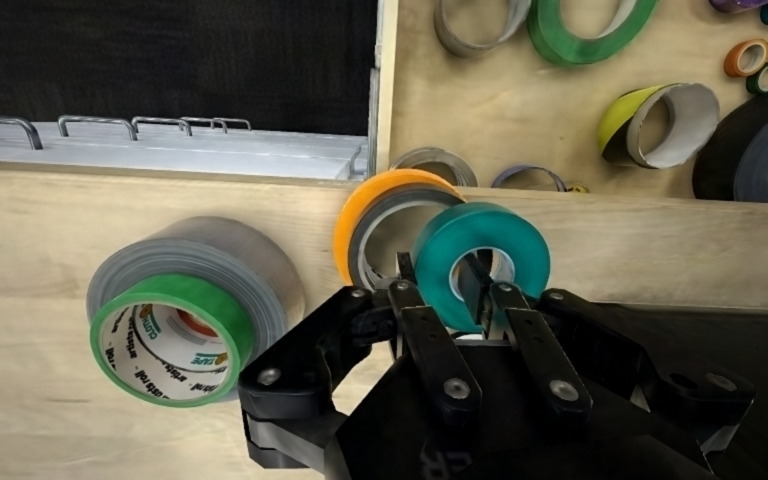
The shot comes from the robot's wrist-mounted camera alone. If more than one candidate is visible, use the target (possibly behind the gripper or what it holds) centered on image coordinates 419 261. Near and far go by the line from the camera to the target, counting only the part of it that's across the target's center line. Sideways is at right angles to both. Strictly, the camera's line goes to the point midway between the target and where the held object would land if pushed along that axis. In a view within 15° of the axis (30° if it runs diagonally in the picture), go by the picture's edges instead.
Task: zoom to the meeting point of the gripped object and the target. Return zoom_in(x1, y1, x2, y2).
zoom_in(320, 50, 650, 380)
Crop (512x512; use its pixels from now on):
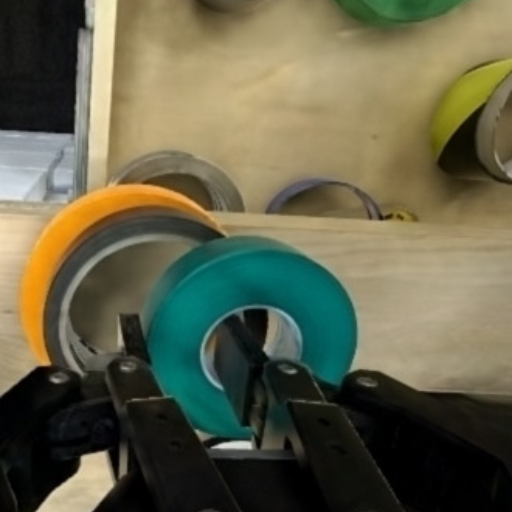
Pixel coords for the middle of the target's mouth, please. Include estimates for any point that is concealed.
(154, 328)
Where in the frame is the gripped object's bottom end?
(235, 327)
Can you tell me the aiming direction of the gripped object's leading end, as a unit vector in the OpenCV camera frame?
[-0.01, -0.36, 0.93]
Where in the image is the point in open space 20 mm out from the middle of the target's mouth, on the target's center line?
(160, 350)
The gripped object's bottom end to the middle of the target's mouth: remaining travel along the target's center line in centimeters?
1.59 cm
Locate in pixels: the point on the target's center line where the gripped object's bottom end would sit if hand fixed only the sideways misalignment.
(159, 345)
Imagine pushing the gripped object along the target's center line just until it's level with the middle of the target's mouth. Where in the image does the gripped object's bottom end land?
(224, 311)
